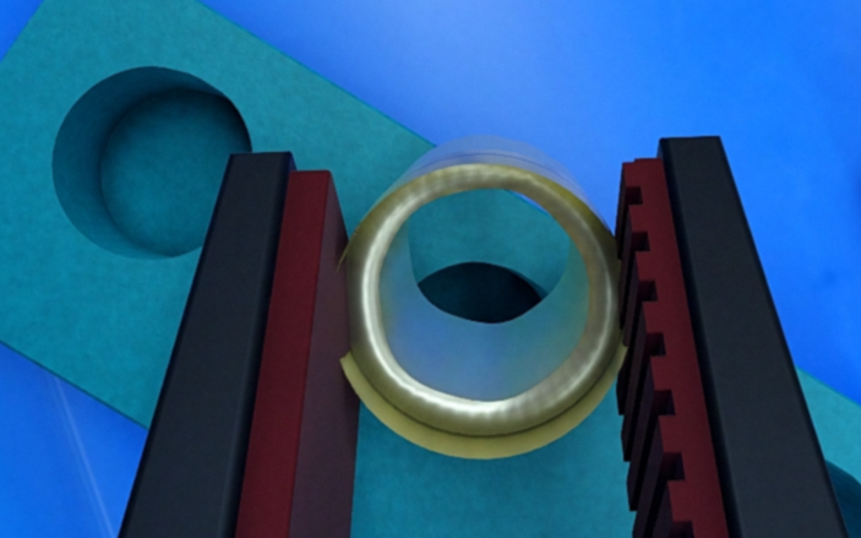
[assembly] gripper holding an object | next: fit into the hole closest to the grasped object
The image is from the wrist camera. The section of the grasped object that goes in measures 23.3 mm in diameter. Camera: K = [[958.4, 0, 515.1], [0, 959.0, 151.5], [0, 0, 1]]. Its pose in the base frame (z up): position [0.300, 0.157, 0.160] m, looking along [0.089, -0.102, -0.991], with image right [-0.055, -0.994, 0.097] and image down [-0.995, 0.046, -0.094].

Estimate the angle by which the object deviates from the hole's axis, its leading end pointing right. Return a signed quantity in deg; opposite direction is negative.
5
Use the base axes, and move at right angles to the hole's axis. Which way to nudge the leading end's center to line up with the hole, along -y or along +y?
+y
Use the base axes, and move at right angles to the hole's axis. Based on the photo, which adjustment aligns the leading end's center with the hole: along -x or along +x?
-x
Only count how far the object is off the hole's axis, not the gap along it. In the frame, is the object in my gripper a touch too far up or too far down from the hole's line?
up
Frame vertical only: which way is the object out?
Toward the top
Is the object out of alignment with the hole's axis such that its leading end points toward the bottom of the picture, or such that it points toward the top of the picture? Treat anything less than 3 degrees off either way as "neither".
up
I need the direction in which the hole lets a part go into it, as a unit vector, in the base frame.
[0.00, 0.00, -1.00]
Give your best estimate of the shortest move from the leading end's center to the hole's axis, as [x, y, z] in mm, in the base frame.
[-14.4, 0.8, 0.0]
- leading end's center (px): (488, 241)
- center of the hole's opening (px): (477, 358)
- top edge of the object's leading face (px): (488, 133)
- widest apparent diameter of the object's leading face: 217 px
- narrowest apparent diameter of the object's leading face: 211 px
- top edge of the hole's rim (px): (478, 261)
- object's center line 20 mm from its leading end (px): (484, 283)
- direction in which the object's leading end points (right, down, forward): [-0.01, -0.09, 1.00]
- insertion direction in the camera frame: [-0.10, 0.09, 0.99]
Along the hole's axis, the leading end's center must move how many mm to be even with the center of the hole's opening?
Unclear from nearly end-on: probably 12 to 25 mm. A side view would help.
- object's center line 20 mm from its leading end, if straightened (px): (503, 241)
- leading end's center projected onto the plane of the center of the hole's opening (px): (478, 242)
